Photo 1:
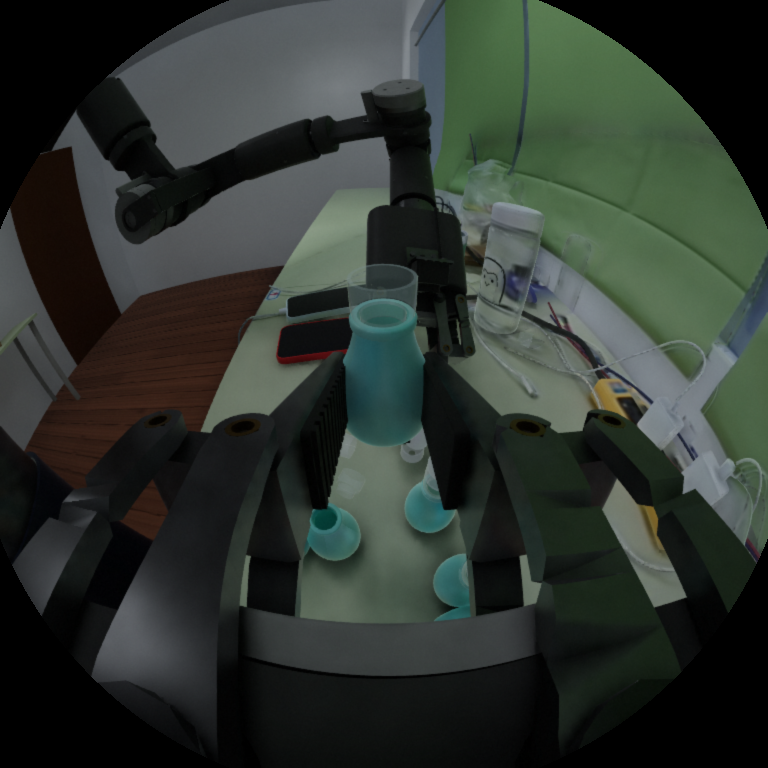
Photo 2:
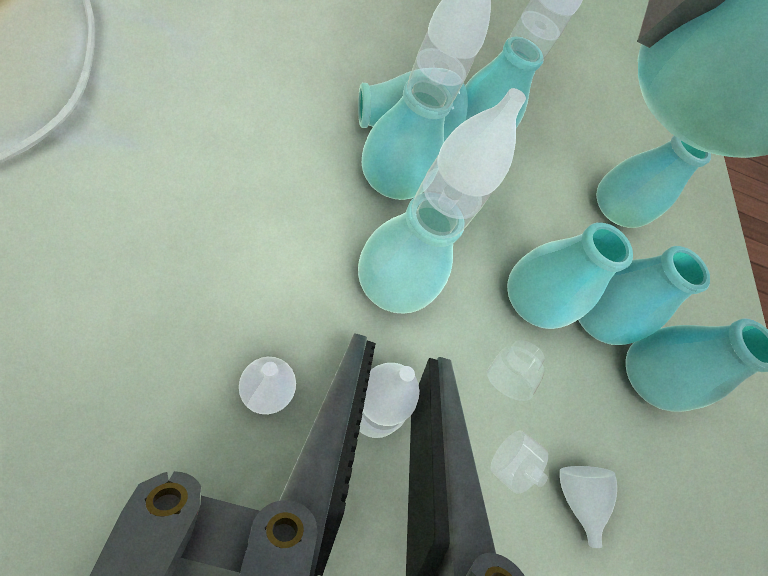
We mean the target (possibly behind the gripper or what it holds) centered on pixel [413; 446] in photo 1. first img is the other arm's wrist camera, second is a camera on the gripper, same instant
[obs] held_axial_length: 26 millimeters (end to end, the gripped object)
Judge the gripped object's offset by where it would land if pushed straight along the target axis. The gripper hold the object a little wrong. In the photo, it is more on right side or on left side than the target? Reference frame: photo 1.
Right side
